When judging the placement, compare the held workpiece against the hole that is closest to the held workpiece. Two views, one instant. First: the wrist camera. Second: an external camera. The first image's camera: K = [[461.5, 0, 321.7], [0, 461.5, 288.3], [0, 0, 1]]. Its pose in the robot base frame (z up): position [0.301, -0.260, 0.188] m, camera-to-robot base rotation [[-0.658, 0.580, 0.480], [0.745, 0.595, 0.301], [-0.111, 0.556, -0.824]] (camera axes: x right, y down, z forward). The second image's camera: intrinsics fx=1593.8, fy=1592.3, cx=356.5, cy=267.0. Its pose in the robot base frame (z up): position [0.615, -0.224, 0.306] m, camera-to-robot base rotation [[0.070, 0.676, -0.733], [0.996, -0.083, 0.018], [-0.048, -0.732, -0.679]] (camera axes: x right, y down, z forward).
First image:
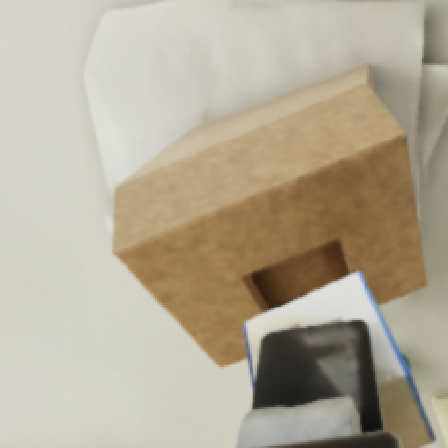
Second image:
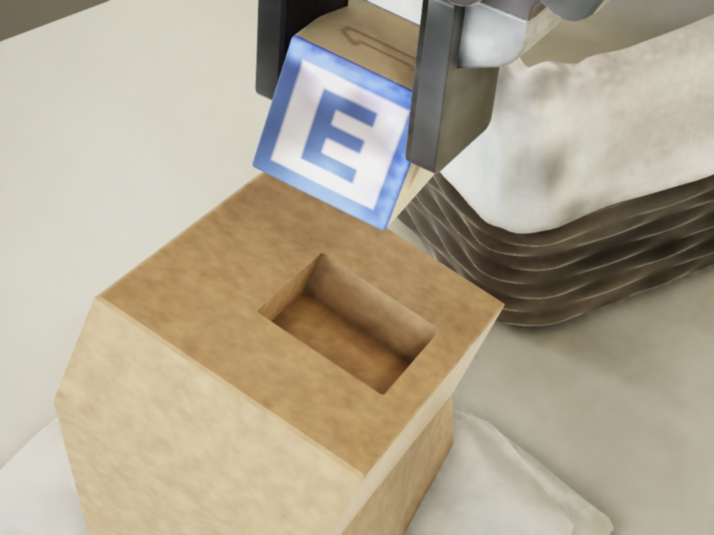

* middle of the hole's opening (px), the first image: (305, 289)
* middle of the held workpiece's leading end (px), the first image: (321, 333)
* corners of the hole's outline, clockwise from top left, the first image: (240, 277), (339, 237), (361, 299), (276, 333)
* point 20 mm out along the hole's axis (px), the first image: (322, 339)
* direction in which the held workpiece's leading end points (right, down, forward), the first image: [-0.24, -0.65, 0.72]
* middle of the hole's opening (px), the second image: (351, 320)
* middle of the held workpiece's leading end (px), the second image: (344, 171)
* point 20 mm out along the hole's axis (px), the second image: (388, 250)
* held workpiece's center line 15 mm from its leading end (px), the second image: (366, 109)
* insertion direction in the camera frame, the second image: [-0.38, 0.74, 0.55]
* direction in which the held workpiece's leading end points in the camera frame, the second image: [-0.29, 0.79, 0.53]
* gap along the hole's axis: 2.9 cm
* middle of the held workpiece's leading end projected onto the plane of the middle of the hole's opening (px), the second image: (293, 277)
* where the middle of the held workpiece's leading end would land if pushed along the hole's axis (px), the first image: (295, 255)
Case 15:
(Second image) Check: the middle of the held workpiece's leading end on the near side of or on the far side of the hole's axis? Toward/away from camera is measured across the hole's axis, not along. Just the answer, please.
far side
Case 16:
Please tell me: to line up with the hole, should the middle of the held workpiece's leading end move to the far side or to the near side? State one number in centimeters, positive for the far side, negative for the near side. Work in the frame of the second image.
-0.5
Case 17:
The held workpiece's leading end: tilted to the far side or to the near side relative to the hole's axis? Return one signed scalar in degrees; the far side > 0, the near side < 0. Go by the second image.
-1
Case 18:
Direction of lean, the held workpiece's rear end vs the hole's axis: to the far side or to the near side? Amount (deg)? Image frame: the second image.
1° to the far side
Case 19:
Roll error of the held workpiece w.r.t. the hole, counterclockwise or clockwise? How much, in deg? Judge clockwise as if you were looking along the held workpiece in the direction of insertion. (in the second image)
3° counterclockwise
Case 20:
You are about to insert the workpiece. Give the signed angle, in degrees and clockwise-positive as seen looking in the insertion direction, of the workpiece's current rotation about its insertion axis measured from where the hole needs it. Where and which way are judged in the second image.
-3°
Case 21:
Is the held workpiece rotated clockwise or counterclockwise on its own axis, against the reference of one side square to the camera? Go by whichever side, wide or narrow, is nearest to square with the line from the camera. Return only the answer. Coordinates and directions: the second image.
clockwise
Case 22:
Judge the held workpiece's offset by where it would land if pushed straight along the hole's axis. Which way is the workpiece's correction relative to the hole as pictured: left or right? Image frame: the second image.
Right
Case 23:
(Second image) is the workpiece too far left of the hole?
yes
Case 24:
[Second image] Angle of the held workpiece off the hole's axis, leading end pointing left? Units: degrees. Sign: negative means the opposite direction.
-6
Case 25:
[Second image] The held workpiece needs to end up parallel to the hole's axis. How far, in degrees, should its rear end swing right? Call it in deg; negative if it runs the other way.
6
